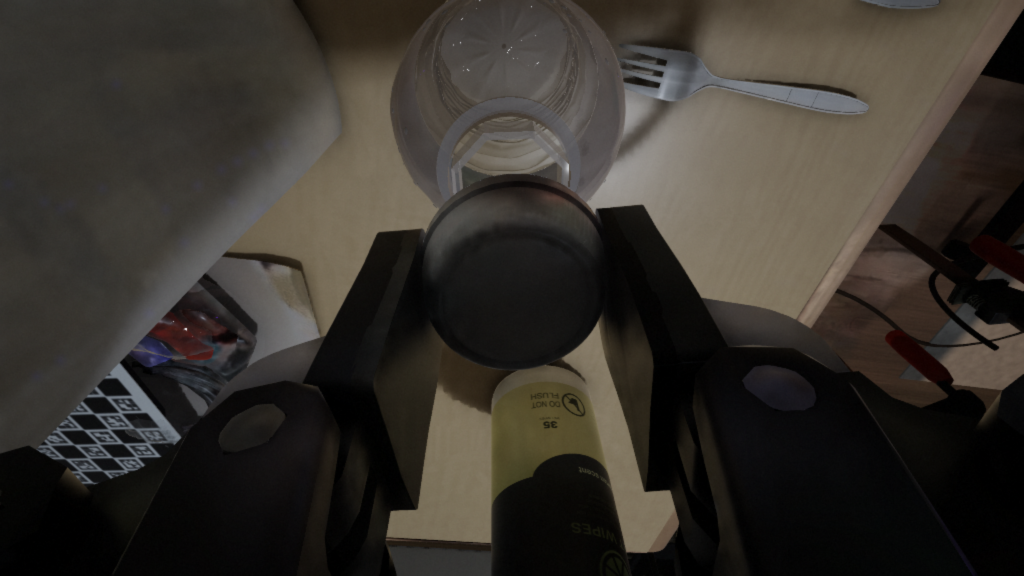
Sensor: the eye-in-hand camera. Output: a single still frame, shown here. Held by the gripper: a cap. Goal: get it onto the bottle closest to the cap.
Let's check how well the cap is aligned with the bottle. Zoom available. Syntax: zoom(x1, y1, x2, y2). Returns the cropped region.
zoom(290, 60, 680, 450)
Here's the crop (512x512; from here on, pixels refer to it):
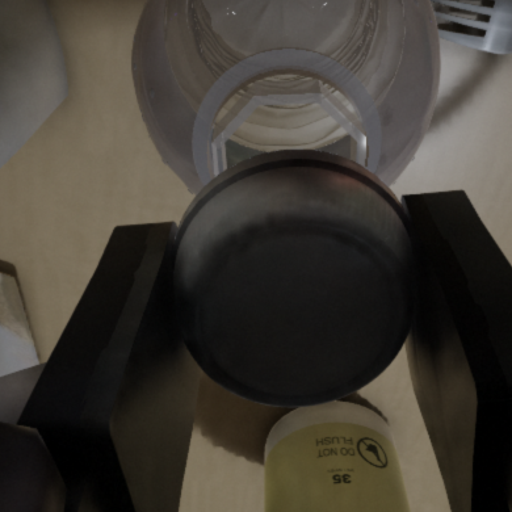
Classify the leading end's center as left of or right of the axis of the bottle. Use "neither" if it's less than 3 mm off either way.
neither
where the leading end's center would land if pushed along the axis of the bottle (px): (288, 184)
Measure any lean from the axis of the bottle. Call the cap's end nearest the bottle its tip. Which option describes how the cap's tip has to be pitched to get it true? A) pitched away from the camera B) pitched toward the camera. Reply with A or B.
B
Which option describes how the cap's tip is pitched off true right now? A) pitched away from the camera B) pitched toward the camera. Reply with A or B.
A
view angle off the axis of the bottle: 23°
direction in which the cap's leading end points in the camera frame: [-0.04, -0.54, 0.84]
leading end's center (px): (293, 268)
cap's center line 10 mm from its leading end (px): (296, 313)
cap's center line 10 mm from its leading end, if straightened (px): (296, 316)
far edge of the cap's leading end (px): (299, 364)
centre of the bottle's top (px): (289, 170)
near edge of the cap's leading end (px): (285, 148)
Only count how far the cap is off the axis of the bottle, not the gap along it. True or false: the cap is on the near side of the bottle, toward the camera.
False
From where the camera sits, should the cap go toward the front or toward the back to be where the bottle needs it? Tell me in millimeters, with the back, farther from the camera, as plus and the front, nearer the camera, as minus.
-2 mm
